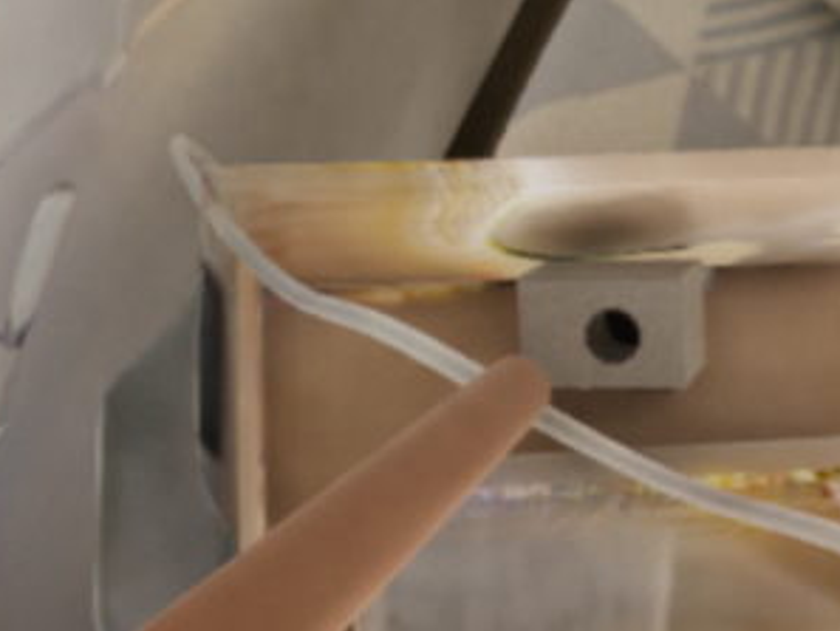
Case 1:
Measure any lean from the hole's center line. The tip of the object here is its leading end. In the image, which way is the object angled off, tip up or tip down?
Tip down
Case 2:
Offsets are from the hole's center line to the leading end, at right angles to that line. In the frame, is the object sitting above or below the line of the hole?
Above
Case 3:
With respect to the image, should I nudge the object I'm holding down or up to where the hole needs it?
down
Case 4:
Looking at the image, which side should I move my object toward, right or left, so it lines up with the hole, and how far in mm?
Left, 5.4 mm
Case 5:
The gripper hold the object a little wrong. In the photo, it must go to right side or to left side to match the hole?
Left side
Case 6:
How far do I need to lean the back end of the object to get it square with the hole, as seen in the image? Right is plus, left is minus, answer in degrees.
-5.7°
